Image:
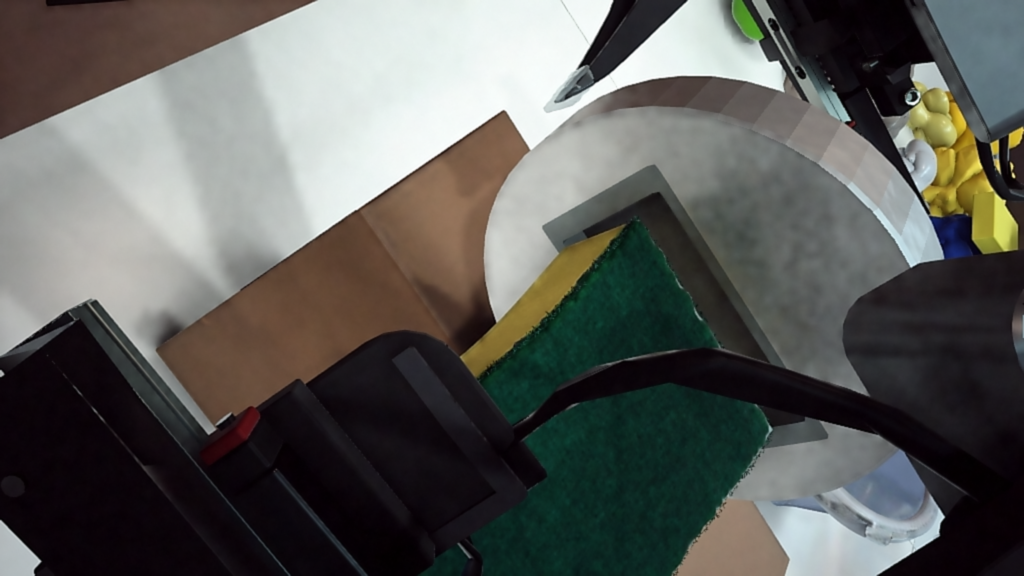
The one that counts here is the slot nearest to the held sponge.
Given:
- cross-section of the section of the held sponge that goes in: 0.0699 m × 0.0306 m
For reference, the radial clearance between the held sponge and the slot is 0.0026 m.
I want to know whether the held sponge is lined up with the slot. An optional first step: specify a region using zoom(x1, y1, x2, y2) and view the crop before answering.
zoom(410, 0, 950, 540)
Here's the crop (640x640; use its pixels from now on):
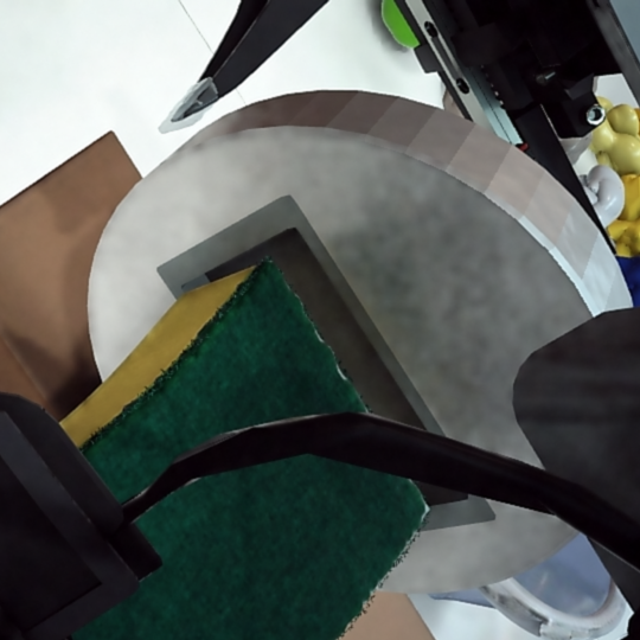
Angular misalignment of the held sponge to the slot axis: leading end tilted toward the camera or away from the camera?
Toward
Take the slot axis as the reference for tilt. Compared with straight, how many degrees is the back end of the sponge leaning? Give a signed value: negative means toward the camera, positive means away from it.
+8°
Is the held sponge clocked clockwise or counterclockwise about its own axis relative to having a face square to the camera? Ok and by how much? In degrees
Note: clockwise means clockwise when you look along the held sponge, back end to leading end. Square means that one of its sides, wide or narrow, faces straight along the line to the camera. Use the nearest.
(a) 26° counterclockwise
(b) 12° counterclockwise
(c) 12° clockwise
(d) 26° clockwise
d
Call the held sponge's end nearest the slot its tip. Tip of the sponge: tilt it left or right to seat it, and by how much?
Left by 6°
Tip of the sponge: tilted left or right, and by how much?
Right by 6°
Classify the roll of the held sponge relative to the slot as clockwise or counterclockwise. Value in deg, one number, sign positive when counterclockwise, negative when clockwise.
0
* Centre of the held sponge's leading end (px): (308, 394)
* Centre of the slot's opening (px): (320, 388)
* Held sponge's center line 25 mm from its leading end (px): (250, 462)
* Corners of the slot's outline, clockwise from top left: (177, 282), (296, 226), (470, 498), (341, 524)
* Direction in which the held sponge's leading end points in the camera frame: [0.60, -0.55, 0.58]
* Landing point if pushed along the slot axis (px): (316, 382)
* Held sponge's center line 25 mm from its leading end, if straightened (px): (265, 460)
